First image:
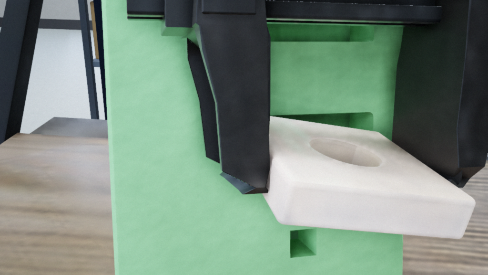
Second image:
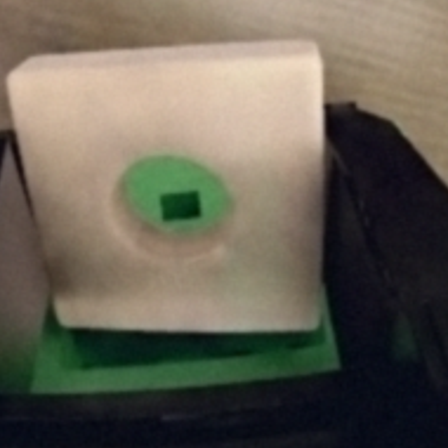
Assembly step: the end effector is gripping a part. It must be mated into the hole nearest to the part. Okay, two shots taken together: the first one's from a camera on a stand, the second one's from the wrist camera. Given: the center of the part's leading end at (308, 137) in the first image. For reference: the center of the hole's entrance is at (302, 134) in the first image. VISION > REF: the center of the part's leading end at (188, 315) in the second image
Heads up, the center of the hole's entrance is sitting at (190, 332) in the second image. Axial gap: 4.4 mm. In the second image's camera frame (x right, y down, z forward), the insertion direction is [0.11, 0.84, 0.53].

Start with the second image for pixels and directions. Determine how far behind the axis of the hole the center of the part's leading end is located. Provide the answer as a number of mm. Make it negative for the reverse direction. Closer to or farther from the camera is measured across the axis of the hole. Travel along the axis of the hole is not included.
0.4
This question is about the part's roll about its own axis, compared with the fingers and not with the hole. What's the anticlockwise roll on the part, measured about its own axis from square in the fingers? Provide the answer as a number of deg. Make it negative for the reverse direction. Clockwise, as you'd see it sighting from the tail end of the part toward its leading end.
-10
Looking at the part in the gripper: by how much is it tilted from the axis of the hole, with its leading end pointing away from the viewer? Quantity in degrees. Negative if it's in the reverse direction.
-14
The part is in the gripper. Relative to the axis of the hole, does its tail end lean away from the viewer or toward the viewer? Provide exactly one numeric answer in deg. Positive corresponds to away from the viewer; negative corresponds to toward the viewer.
14
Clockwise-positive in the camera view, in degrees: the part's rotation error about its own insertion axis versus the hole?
10°
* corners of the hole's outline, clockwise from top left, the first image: (226, 116), (373, 111), (373, 150), (227, 158)
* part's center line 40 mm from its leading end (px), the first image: (375, 203)
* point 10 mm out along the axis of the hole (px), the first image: (315, 138)
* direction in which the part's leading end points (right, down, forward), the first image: [-0.23, -0.34, 0.91]
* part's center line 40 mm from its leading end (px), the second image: (161, 83)
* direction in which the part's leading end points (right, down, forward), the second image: [0.12, 0.94, 0.31]
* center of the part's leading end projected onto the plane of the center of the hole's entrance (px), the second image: (190, 331)
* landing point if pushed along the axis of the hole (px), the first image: (302, 135)
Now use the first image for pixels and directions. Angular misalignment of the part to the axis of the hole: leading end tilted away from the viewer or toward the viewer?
toward
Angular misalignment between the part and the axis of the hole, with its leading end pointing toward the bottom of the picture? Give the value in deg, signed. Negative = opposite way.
-14
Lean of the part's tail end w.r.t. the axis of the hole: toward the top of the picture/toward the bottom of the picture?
down
